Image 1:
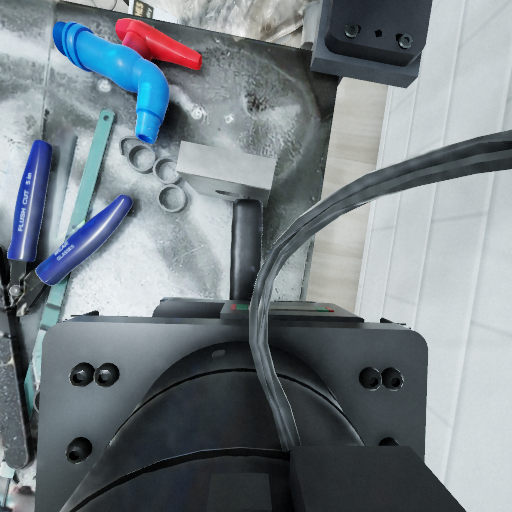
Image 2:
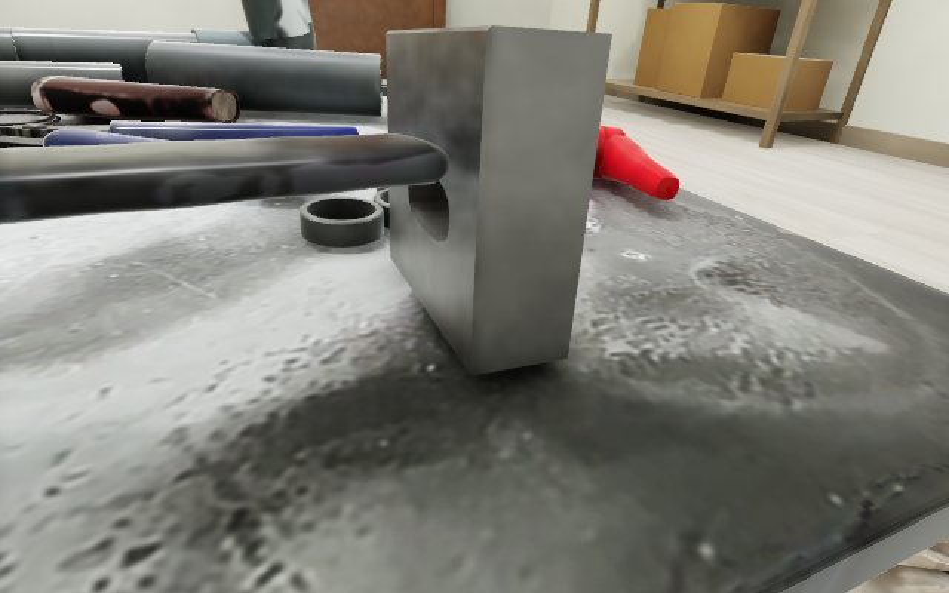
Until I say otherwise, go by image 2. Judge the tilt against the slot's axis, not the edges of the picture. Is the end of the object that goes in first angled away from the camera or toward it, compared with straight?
away

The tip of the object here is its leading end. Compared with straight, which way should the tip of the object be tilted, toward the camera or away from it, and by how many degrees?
Toward the camera, 9°

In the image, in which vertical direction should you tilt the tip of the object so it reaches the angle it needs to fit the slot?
Down

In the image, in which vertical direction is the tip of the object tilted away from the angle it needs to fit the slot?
Up

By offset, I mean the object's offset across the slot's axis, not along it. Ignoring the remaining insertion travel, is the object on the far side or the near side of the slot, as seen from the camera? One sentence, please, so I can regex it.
It is on the near side.

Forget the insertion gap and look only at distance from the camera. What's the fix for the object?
Move it away from the camera.

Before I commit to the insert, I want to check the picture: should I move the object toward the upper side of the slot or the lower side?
Move it toward the lower side in the picture.

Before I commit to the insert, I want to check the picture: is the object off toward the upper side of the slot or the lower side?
It's off toward the upper side in the picture.

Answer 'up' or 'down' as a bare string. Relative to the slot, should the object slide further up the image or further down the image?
down
